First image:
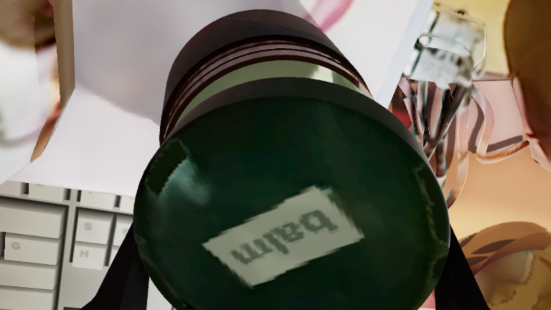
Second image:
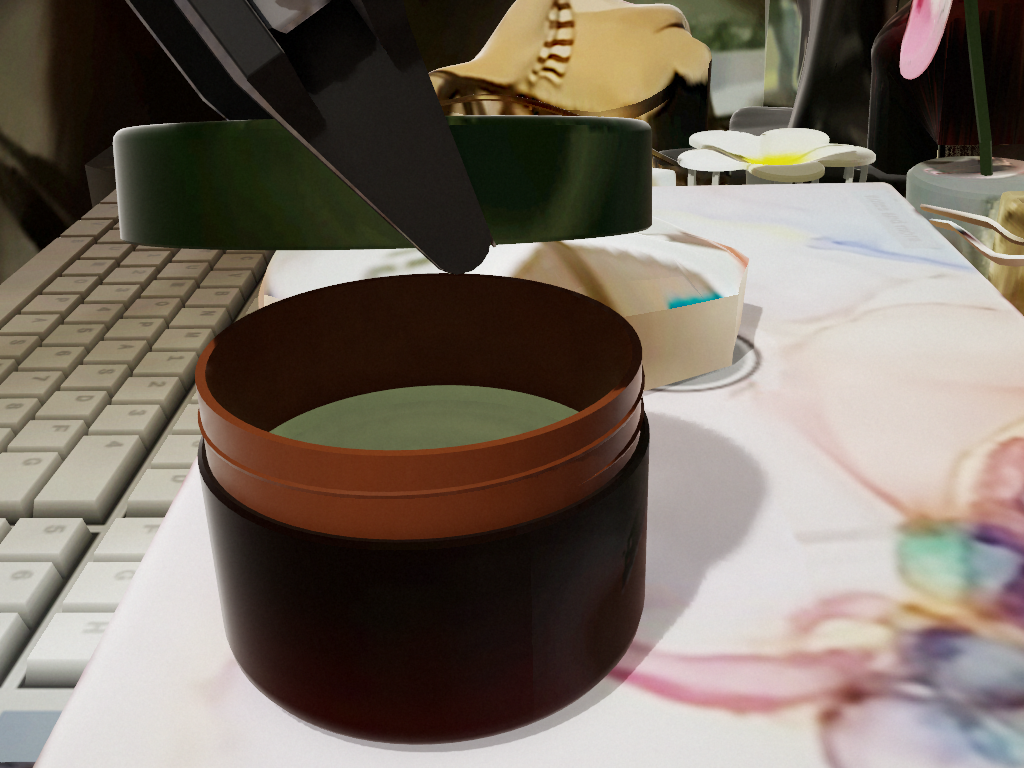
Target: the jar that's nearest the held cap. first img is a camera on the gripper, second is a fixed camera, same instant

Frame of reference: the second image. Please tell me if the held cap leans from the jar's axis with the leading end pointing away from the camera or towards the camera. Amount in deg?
15 degrees towards
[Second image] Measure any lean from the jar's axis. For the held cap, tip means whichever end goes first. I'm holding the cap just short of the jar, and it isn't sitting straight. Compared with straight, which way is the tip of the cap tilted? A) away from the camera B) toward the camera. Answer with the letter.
B
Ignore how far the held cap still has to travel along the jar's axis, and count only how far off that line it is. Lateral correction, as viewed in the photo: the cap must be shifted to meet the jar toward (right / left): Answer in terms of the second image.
Right
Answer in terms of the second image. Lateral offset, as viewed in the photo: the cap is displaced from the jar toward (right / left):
Left
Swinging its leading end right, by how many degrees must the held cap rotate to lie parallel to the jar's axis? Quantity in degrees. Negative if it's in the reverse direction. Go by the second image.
2
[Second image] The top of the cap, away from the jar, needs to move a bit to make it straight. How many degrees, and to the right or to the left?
2° to the left
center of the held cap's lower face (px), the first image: (290, 213)
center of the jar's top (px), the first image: (277, 164)
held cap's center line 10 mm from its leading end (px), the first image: (287, 234)
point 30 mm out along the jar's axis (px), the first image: (295, 224)
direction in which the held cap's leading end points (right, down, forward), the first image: [0.09, -0.45, 0.89]
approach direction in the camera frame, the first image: [-0.15, -0.51, 0.84]
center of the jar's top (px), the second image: (420, 348)
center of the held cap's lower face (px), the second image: (392, 230)
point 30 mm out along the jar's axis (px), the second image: (409, 171)
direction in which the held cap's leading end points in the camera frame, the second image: [0.02, 0.98, 0.19]
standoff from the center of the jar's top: 20.9 mm
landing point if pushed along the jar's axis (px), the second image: (400, 352)
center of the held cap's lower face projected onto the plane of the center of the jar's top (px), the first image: (278, 173)
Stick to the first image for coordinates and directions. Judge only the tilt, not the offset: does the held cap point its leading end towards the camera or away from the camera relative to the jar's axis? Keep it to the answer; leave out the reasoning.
away
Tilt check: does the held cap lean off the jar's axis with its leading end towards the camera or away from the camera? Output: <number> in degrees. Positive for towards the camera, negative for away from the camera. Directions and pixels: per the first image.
-8
